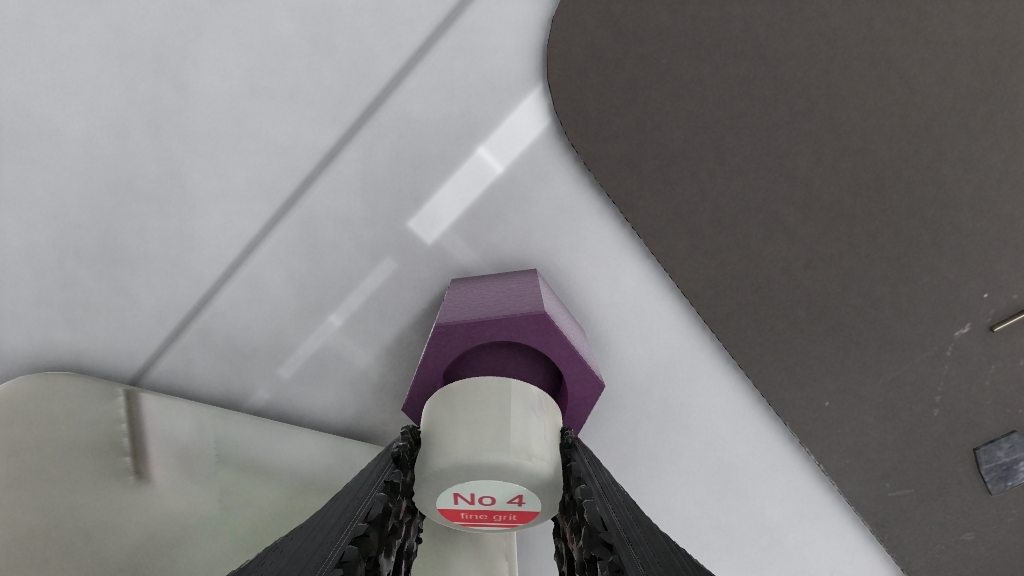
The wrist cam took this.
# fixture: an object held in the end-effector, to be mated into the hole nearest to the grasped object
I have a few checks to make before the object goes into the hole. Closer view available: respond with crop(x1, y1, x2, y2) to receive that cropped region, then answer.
crop(310, 266, 620, 576)
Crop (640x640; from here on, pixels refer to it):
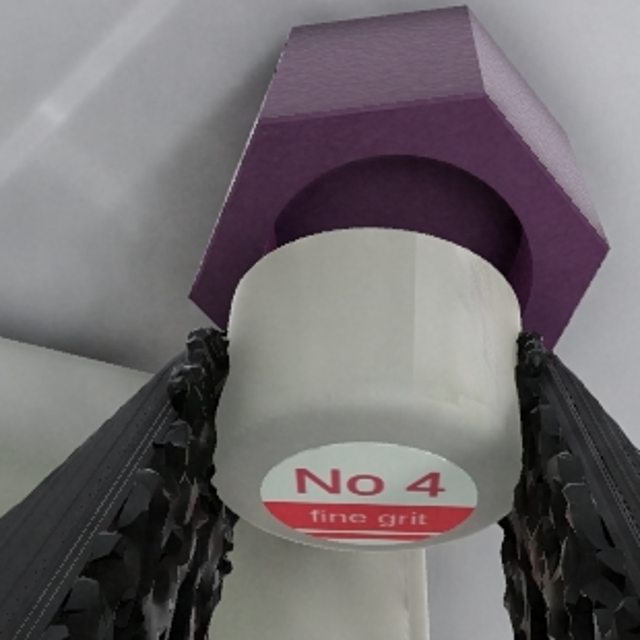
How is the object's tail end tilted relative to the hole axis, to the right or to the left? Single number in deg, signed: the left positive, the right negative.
0
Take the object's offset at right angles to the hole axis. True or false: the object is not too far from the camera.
True
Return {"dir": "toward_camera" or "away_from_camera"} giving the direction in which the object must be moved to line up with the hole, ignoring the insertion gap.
{"dir": "away_from_camera"}
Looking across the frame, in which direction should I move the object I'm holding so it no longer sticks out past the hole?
To the right.
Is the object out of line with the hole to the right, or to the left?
left
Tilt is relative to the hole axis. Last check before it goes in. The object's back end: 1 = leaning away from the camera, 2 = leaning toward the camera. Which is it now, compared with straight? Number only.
1
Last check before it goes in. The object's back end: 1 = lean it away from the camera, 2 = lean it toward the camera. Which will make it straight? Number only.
2
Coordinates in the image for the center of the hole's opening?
[397, 276]
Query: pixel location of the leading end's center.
[376, 318]
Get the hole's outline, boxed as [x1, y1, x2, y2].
[263, 155, 532, 386]
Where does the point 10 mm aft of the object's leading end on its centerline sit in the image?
[371, 407]
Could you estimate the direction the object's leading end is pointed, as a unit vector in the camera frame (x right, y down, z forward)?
[0.01, -0.63, 0.77]
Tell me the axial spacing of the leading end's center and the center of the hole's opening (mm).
12.1 mm
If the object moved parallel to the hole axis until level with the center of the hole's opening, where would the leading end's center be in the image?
[379, 255]
